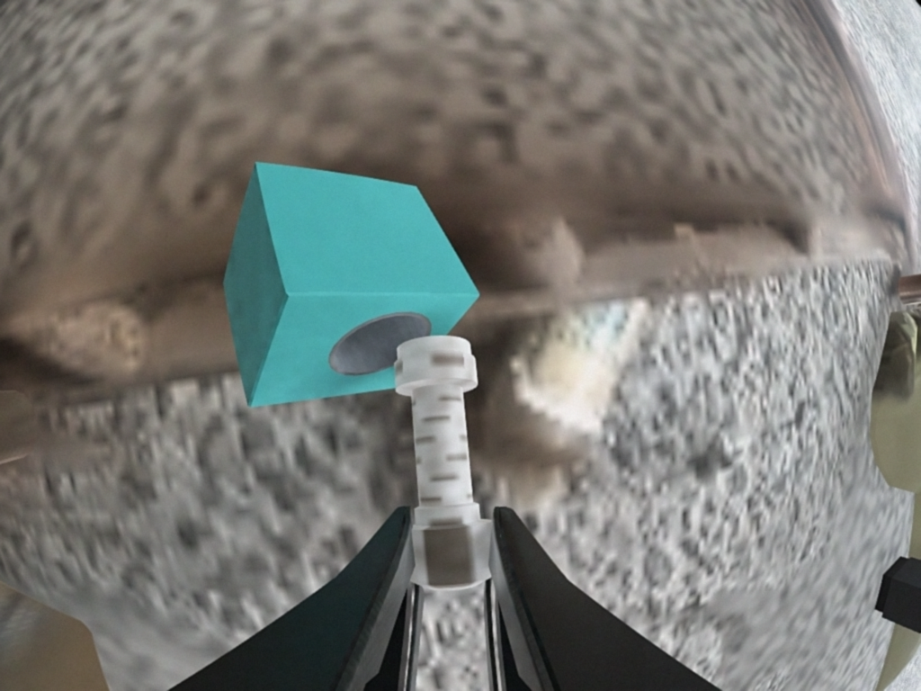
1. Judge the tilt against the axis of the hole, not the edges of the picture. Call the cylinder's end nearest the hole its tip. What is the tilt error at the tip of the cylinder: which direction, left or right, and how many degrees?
Right, 20°

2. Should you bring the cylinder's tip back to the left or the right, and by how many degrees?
The left, 20°

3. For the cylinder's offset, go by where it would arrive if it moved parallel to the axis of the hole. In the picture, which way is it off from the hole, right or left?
right

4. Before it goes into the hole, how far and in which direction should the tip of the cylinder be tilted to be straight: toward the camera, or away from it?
6° away from the camera

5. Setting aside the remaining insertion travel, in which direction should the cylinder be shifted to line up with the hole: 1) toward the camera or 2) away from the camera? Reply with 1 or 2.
1

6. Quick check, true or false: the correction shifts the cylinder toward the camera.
True
